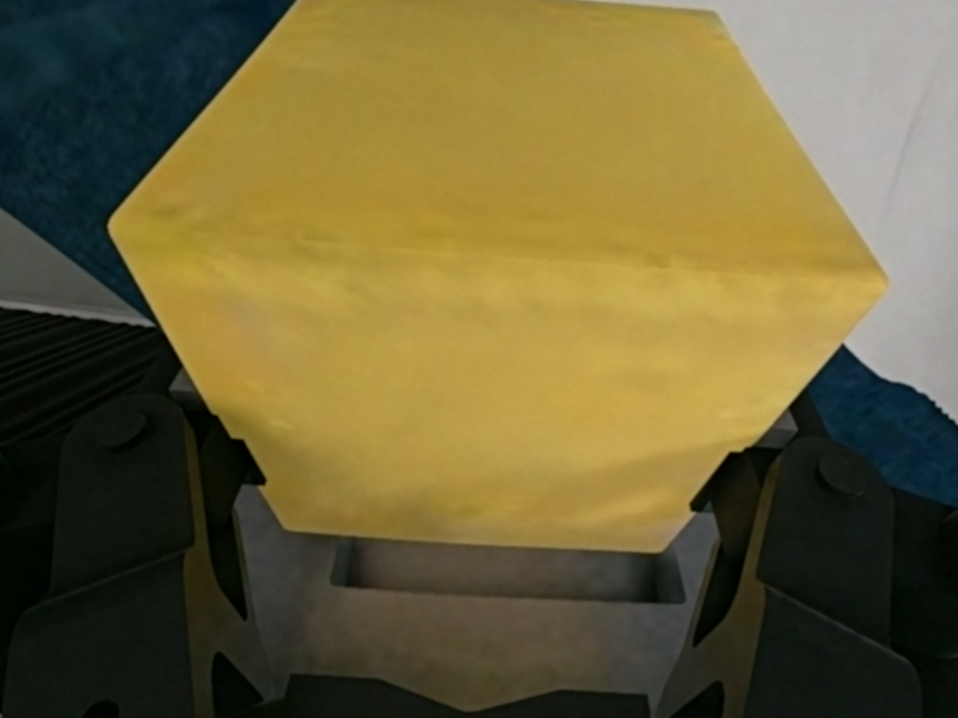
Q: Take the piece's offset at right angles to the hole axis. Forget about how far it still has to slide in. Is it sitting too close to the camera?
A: Yes
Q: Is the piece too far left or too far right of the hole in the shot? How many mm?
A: Left, 8 mm
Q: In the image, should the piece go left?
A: No
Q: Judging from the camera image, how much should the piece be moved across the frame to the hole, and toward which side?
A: 8 mm toward the right
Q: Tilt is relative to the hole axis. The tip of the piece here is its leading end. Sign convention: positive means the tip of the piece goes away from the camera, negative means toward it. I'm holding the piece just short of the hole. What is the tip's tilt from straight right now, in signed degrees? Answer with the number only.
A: 8
